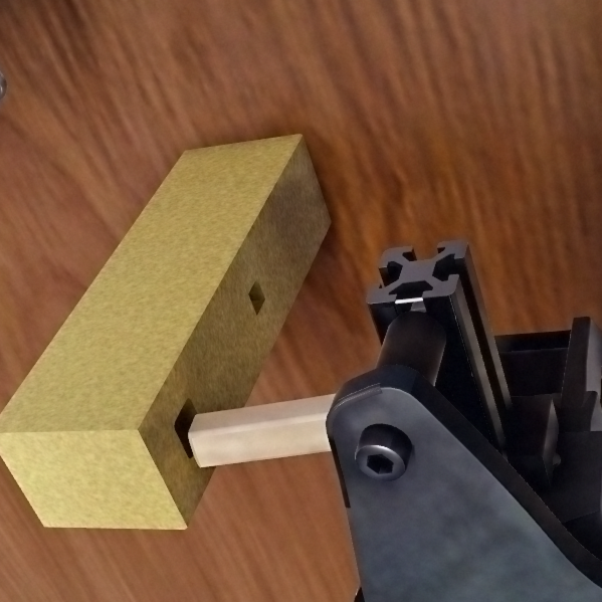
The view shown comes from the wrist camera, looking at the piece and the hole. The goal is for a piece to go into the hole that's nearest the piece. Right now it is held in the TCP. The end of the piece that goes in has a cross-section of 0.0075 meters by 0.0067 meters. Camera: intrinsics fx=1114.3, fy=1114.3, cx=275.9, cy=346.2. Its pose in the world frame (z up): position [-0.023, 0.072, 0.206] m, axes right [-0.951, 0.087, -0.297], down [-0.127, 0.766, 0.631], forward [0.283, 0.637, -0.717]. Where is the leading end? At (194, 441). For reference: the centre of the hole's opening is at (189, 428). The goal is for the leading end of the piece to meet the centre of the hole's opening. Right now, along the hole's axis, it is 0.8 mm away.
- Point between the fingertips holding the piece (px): (542, 370)
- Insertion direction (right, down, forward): [-0.91, 0.05, 0.42]
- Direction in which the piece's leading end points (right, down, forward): [-0.94, 0.14, 0.30]
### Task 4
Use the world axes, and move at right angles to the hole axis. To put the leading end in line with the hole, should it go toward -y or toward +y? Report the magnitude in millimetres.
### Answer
-y, 2 mm
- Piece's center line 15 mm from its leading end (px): (277, 430)
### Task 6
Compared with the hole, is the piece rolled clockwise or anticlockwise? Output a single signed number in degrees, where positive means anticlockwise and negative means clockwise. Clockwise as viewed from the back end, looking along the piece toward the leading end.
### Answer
-6.6
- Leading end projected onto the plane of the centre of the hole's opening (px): (190, 441)
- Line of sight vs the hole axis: 60.5°
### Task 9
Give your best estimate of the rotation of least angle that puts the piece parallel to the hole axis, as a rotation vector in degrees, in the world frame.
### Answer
[-2, 9, 1]
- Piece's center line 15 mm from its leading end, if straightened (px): (273, 439)
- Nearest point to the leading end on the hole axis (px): (193, 428)
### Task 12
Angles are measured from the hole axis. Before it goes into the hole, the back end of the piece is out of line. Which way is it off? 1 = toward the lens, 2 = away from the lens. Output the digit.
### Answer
2
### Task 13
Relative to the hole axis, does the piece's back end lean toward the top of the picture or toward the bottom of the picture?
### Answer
Up
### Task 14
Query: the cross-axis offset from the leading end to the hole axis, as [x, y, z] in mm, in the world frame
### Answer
[0.4, -1.9, -1.2]
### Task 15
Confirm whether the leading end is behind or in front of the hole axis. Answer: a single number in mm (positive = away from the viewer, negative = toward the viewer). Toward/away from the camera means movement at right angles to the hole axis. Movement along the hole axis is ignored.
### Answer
0
